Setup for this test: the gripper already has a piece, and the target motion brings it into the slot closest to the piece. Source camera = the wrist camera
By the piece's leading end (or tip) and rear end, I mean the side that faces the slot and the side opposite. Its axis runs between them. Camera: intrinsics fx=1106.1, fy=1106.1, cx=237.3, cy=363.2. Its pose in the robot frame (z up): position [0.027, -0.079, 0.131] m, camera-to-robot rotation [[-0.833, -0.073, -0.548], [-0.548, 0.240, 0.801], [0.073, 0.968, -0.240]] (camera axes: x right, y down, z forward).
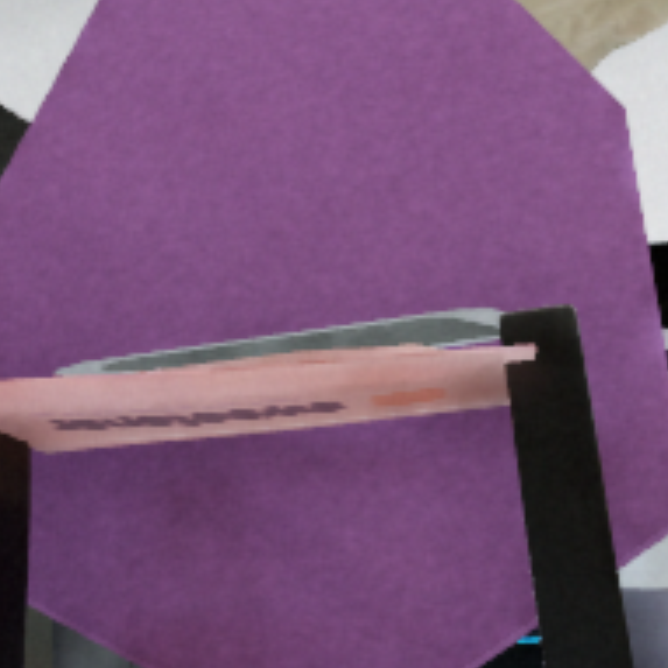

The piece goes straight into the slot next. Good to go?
Not yet. Shift the piece 3.9 mm to the left and 17.9 mm toward the top of the picture. Then push it straight in.
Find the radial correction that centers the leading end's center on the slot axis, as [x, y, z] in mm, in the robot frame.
[1.7, 1.9, -18.2]
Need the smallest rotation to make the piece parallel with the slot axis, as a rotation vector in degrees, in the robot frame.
[-1, -1, 0]
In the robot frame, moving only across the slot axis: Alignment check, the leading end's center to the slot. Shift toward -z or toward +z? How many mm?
18.2 mm -z
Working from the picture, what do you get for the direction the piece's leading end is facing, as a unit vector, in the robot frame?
[-0.75, 0.66, 0.02]
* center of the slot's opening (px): [293, 349]
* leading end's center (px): [272, 430]
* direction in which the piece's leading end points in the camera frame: [0.27, 0.23, 0.94]
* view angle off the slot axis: 18°
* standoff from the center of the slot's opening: 32.0 mm
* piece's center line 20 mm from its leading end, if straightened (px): [229, 400]
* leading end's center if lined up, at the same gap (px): [241, 293]
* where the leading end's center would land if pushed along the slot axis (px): [320, 463]
